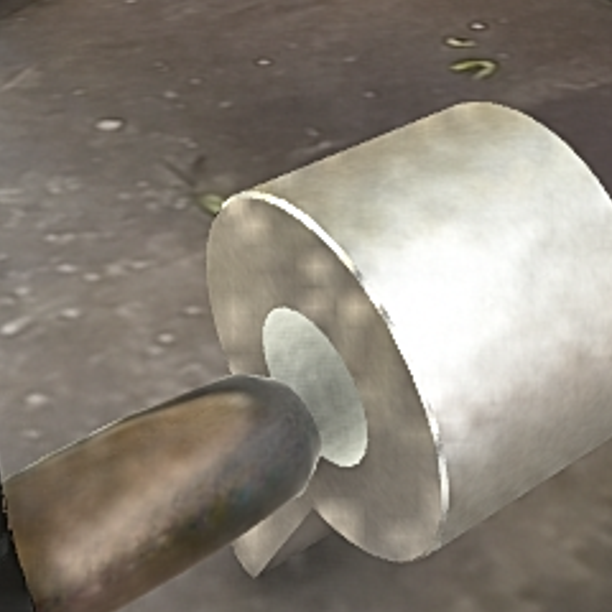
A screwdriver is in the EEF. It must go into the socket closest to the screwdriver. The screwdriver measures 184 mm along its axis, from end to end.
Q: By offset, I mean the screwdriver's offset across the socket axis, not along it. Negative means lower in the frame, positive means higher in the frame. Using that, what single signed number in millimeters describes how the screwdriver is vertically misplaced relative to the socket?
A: -2.7 mm
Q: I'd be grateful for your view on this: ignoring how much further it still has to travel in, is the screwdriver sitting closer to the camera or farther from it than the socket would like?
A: farther
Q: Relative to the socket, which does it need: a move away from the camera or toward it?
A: toward
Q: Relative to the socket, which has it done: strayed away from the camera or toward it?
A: away
